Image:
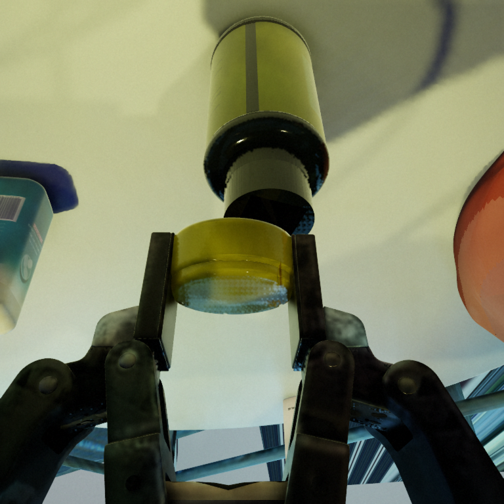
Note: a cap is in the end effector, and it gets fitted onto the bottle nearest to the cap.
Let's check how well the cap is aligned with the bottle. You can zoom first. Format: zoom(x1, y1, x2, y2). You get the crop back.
zoom(90, 90, 360, 360)
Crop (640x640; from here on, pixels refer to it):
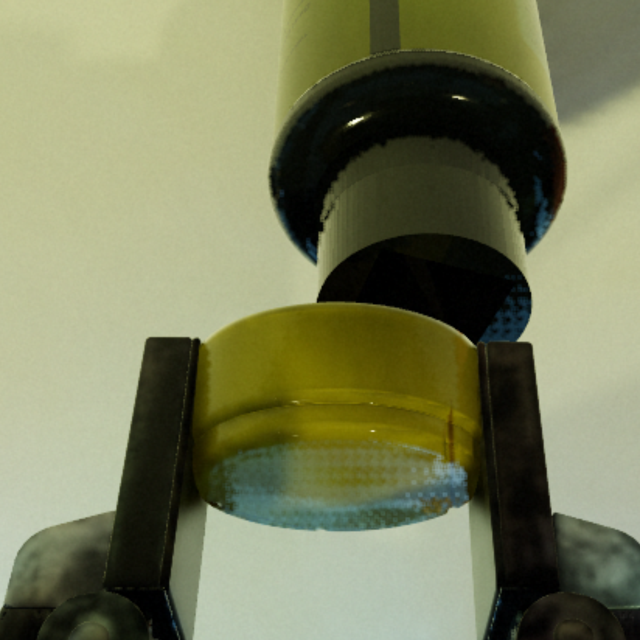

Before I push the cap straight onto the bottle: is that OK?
No. Swing the cap's tail end 13° nearer to the camera, pivoting on its leading end. Move the cap 12.5 mm to the right and 4.7 mm further from the camera. Then slide it straight on.
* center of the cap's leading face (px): (338, 372)
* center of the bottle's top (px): (423, 311)
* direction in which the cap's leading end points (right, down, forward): [-0.01, -0.91, 0.42]
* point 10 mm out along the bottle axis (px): (426, 362)
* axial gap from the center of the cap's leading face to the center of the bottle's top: 15.3 mm
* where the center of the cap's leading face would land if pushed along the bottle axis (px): (339, 291)
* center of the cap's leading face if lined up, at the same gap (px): (427, 391)
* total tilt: 13°
